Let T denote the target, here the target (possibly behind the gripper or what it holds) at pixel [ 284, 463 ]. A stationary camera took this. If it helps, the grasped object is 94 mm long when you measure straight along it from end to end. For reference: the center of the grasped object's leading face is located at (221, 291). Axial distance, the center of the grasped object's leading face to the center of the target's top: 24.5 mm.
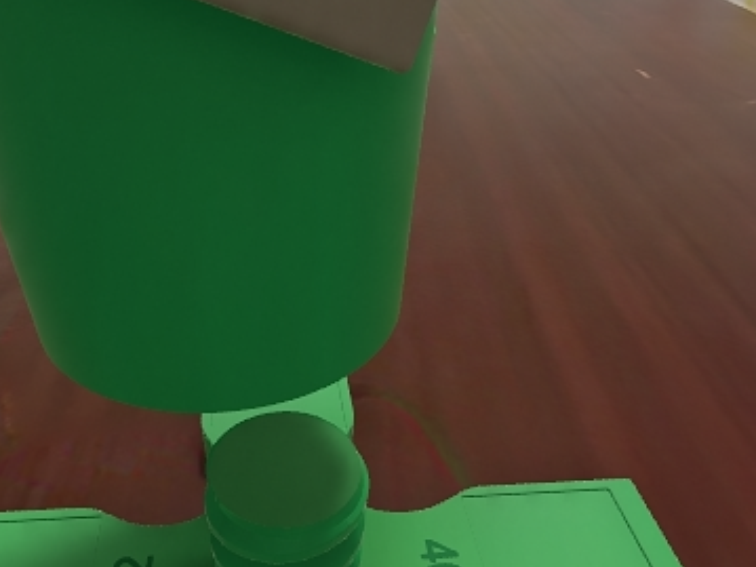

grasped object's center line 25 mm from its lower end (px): (197, 55)
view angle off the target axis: 41.9°
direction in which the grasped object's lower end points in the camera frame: [0.01, 0.73, 0.68]
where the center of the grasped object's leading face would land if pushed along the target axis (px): (236, 436)
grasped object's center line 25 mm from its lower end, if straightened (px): (197, 56)
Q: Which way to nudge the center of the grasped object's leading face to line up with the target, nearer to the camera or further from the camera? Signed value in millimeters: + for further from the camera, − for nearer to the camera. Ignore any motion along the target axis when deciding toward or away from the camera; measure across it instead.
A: -6
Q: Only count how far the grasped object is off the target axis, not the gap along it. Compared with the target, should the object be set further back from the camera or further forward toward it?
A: Further forward
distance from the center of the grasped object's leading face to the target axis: 9 mm
